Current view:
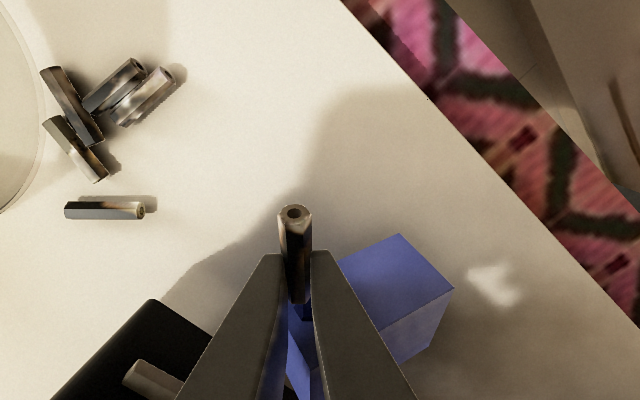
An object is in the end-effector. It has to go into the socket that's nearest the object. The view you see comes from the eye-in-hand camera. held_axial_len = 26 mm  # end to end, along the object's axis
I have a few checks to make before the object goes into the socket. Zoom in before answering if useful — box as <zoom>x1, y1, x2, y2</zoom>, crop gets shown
<zoom>220, 190, 400, 370</zoom>
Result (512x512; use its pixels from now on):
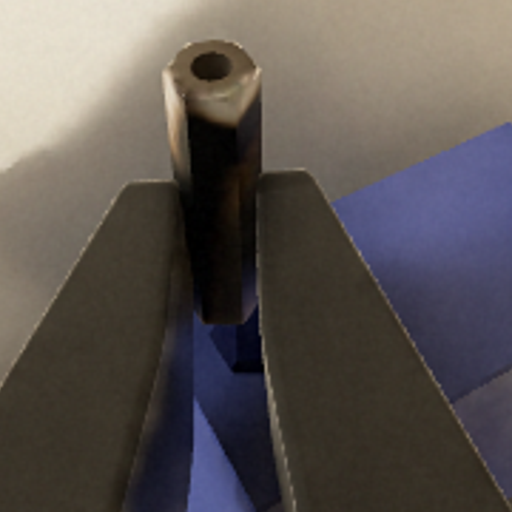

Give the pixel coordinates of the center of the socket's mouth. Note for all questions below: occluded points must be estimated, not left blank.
[259, 333]

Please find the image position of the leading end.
[224, 297]

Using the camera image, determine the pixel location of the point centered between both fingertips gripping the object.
[232, 197]

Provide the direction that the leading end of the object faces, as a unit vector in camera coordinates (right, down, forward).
[-0.01, 0.75, 0.66]

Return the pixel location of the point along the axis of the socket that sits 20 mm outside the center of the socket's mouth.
[259, 174]

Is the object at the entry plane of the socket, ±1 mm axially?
no

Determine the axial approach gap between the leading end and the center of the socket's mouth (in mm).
2.7

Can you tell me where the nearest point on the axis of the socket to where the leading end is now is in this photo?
[259, 314]

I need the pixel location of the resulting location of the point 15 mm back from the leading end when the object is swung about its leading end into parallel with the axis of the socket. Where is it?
[219, 178]

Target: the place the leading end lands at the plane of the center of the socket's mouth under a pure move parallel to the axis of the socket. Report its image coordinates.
[225, 316]

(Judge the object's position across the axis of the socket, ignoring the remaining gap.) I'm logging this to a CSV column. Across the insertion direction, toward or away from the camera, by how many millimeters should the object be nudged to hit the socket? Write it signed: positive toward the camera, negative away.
1.7

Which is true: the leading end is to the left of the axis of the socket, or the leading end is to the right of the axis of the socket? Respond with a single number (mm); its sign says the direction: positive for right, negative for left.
-2.8

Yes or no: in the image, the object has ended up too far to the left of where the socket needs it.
Yes

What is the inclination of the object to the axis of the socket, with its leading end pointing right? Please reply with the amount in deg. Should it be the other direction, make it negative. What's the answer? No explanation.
0
